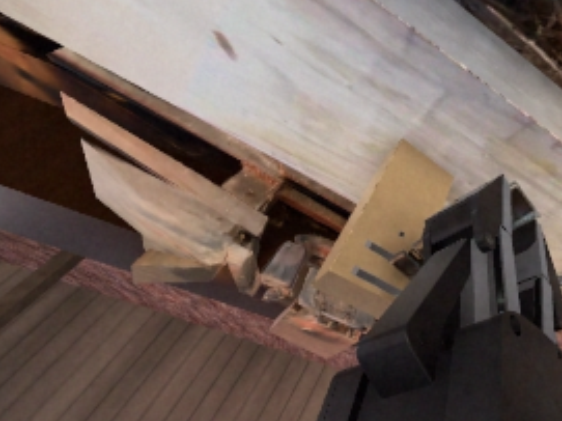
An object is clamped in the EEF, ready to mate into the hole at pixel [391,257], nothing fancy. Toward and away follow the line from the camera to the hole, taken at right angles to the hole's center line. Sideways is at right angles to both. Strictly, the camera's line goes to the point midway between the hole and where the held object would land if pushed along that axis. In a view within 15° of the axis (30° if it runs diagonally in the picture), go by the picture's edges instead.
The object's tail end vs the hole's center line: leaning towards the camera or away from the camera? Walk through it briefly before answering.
Leading end at (404, 273)
50 mm back along its center line: (477, 231)
If it were straight, that would be at (458, 242)
The difference has a component of 27.8 px away from the camera
At about 1.4 px/mm, that's 27.8 / 1.4 = 19.9 mm
Its tail end leans asin(19.9 / 50) = 23° that way, so its leading end points towards the camera
Answer: away
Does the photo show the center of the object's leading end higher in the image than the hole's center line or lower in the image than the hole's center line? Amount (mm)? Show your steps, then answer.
Leading end at (404, 273), hole at (391, 257)
Gap along the axis ≈ 3.5 mm
Pushed straight in, it lands at (401, 275)
Its miss has a component of 20.3 px down in the image
Scale that way ≈ 1.75 px/mm
Offset = 20.3 / 1.75 = 11.6 mm
Answer: lower, 11.6 mm
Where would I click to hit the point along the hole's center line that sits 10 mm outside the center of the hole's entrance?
(400, 251)
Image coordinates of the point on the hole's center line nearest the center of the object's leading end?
(394, 255)
